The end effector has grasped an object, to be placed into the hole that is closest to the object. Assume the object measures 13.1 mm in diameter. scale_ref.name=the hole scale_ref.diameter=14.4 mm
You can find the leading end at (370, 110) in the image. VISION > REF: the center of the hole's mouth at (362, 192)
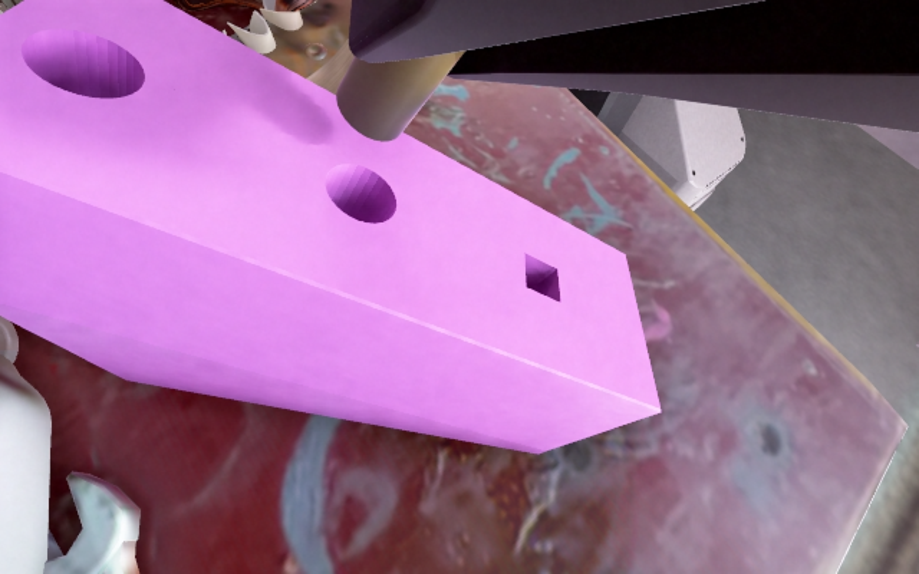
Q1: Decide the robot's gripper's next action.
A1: Swing the object's back end 5° left and 7° farther from the camera, pivoting on its leading end. Shift the object 5.6 mm right and 7.2 mm closer to the camera. Then guide it straight in.

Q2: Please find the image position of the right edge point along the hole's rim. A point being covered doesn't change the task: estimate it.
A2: (395, 211)

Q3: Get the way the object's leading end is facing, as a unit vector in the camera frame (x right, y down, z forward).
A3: [-0.57, 0.35, 0.74]

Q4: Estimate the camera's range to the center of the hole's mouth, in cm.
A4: 8.8 cm

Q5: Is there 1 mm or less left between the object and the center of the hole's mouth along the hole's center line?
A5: No

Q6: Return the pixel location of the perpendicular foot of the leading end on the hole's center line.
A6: (387, 149)

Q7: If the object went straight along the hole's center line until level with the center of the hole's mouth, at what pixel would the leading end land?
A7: (348, 156)

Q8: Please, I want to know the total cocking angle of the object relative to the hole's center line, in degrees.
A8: 9°

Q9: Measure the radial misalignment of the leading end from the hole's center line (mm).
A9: 9.1 mm
